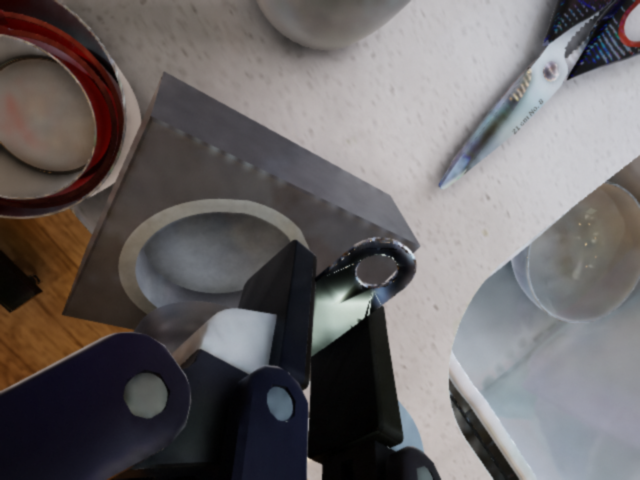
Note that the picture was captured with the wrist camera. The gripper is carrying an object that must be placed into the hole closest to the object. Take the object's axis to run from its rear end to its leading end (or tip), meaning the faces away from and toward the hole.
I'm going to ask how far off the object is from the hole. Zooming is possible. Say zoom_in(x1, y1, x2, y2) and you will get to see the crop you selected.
zoom_in(70, 140, 390, 460)
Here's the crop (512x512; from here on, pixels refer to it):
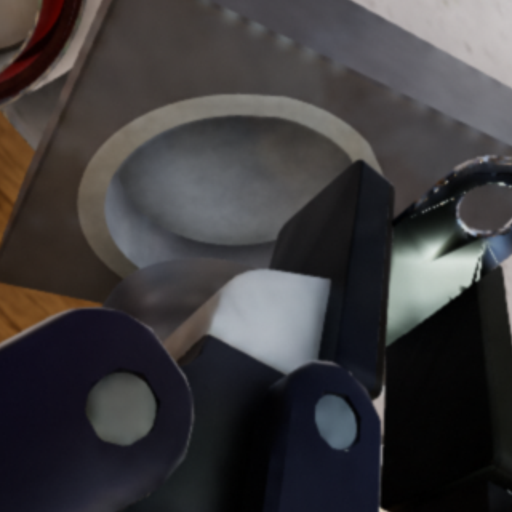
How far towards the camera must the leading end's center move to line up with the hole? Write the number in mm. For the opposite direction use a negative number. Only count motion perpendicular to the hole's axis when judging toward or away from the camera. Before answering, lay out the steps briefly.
Leading end at (220, 334), hole at (242, 215)
Gap along the axis ≈ 12.7 mm
Pushed straight in, it lands at (221, 290)
Its miss has a component of 73.9 px further from the camera
Scale that way ≈ 2.88 px/mm
Offset = 73.9 / 2.88 = 25.7 mm
So: +25.7
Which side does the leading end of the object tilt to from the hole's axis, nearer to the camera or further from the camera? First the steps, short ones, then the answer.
Leading end at (220, 334)
10 mm back along its center line: (208, 371)
If it were straight, that would be at (220, 372)
The difference has a component of 1.2 px nearer to the camera
At about 2.54 px/mm, that's 1.2 / 2.54 = 0.5 mm
Its rear end leans asin(0.5 / 10) = 3° that way, so its leading end points further from the camera
So: Further
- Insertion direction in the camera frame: [-0.20, -0.64, 0.74]
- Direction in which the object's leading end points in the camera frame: [0.02, -0.59, 0.81]
